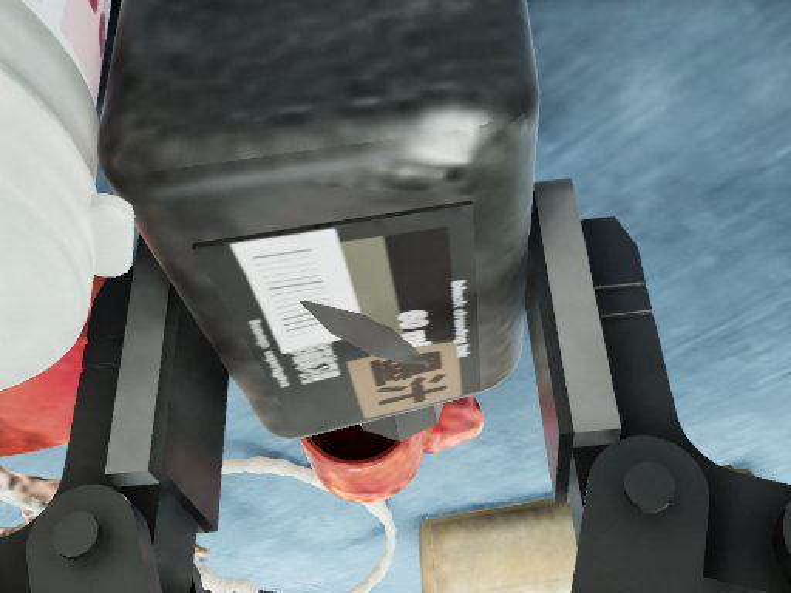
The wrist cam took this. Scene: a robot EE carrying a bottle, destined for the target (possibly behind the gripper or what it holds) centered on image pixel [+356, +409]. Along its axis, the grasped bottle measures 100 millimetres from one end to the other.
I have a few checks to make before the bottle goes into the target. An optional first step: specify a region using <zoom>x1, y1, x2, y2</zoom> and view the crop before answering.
<zoom>170, 180, 560, 570</zoom>
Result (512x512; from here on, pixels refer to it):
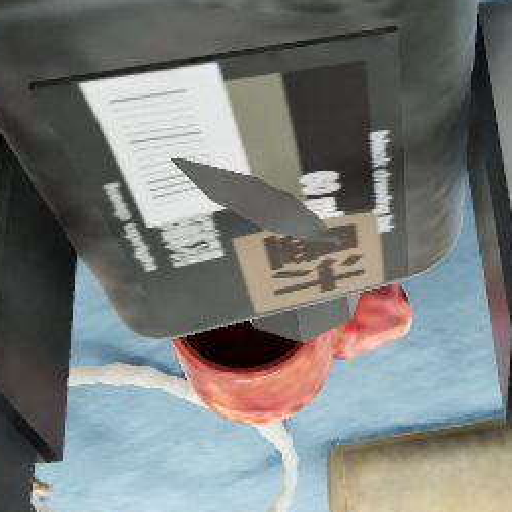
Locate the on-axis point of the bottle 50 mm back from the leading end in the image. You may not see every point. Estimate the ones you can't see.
(259, 117)
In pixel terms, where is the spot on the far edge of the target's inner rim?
(232, 239)
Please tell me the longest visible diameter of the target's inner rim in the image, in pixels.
142 px
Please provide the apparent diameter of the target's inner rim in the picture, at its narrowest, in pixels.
129 px
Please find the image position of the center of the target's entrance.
(245, 301)
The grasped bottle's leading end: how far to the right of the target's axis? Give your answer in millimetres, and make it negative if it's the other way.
+9
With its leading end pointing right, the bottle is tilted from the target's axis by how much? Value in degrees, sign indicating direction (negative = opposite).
+2
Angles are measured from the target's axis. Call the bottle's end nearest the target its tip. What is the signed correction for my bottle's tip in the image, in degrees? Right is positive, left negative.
-2°
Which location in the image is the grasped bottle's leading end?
(300, 279)
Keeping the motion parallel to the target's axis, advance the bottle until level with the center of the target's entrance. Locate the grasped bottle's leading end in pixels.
(302, 292)
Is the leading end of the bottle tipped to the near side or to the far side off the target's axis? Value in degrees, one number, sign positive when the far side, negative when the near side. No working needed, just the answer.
+3
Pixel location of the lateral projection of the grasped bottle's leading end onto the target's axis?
(241, 288)
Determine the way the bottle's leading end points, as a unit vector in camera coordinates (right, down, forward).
[0.10, 0.46, 0.88]
